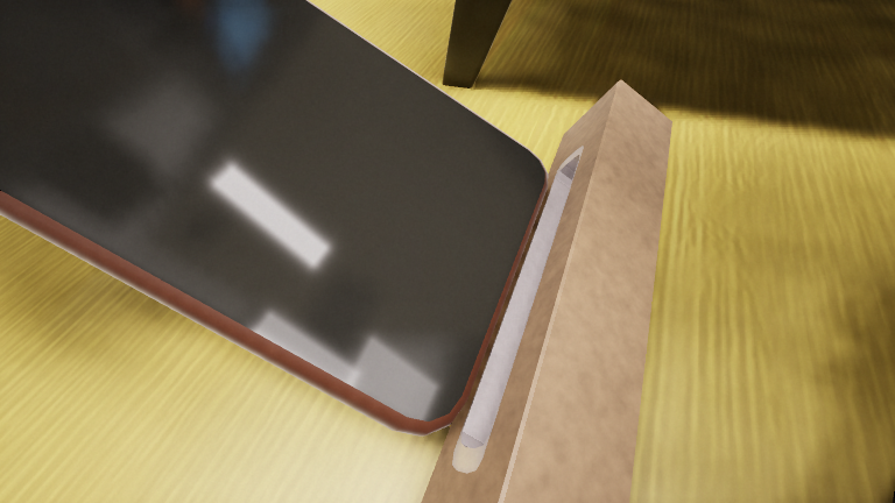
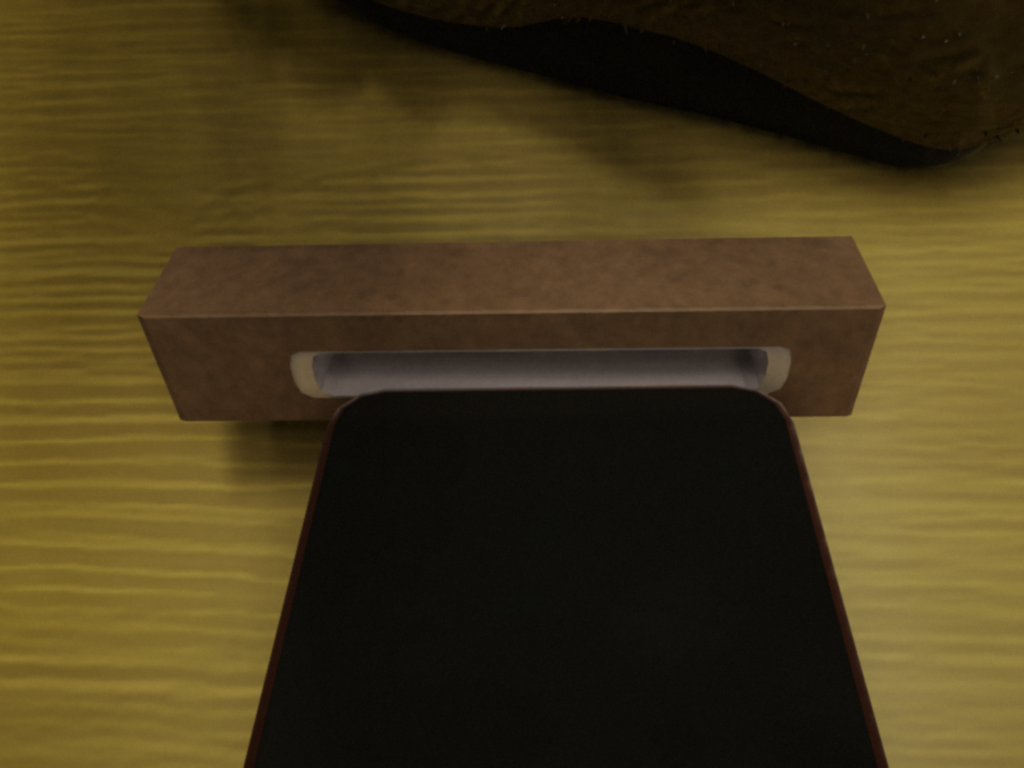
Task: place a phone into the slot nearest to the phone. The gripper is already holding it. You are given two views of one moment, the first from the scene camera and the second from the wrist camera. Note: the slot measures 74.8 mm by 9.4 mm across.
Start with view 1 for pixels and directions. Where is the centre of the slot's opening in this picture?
[531, 268]

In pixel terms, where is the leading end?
[509, 280]

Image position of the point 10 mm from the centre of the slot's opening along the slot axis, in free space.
[494, 243]

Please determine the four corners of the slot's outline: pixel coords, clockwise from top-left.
[557, 172], [581, 151], [483, 449], [456, 446]

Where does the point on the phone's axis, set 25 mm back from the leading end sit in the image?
[411, 219]

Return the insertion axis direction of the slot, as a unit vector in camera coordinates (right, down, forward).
[0.82, 0.54, 0.15]

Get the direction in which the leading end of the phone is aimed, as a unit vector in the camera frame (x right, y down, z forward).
[0.84, 0.52, 0.10]

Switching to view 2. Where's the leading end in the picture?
[556, 399]

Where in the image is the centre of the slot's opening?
[537, 373]

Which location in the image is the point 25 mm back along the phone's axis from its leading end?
[557, 523]

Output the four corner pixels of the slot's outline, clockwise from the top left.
[308, 353], [771, 348], [761, 392], [319, 396]

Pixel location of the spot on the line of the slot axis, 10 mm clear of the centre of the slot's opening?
[537, 415]

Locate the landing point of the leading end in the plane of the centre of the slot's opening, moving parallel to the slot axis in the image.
[556, 389]

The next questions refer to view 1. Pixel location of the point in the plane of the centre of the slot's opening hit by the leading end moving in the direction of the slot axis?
[517, 285]

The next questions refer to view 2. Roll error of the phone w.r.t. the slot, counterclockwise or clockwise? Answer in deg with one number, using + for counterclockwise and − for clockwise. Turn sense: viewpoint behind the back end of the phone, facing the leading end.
1

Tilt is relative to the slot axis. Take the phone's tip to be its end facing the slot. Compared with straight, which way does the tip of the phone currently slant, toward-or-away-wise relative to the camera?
Toward the camera

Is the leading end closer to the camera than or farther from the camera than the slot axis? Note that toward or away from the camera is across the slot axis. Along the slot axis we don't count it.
Farther

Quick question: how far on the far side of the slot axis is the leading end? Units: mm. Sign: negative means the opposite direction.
3.8

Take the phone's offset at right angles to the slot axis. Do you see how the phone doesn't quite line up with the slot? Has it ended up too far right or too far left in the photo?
It's ended up too far right.

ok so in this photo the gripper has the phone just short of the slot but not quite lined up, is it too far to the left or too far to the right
too far to the right

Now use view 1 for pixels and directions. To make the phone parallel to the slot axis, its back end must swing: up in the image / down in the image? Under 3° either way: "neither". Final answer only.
neither

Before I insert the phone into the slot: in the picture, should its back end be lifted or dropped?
Lifted
